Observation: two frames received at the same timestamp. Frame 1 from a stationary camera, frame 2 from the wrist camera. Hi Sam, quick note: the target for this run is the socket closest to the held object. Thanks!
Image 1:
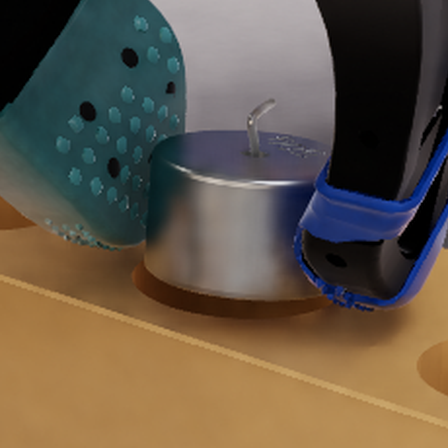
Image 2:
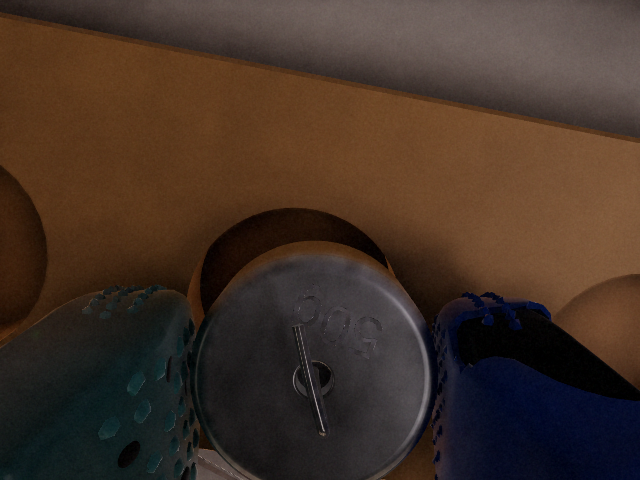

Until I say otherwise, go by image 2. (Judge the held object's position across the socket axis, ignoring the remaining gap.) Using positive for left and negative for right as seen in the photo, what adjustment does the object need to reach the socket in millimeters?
+2.4 mm

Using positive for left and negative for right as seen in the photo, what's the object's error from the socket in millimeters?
-2.4 mm

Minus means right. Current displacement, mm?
-2.4 mm

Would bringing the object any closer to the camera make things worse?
No

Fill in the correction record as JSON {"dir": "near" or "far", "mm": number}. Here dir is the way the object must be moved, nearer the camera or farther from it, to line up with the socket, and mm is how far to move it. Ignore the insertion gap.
{"dir": "near", "mm": 2.9}

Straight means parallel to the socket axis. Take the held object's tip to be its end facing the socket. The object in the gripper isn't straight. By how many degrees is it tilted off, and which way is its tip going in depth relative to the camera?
5°, tip away from the camera

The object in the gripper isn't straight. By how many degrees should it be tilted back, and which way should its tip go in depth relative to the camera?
5°, tip toward the camera
